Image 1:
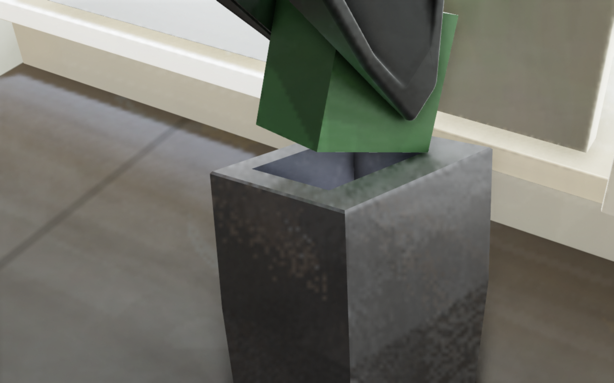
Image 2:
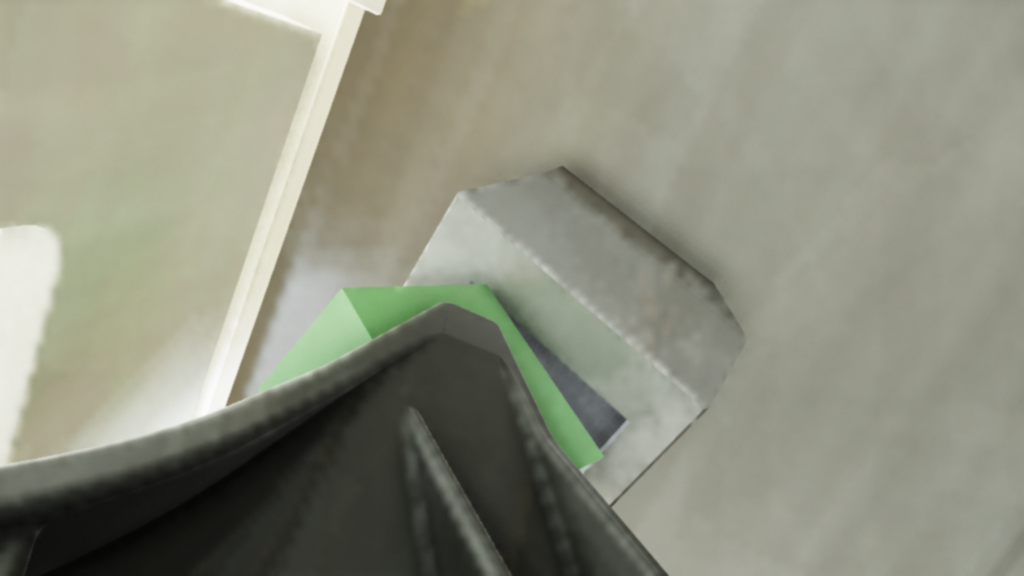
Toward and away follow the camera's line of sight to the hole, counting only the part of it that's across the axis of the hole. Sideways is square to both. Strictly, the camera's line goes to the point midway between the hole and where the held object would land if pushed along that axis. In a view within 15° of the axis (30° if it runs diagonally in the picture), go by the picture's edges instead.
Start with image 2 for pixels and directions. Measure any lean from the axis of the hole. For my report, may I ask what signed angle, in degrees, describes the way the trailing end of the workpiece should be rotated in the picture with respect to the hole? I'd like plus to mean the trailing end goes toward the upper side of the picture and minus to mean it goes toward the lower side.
-13°

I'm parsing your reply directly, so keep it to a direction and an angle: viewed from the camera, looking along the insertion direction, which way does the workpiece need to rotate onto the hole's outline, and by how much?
counterclockwise 8°

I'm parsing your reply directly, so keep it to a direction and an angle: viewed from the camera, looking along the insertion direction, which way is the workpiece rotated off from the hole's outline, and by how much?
clockwise 8°
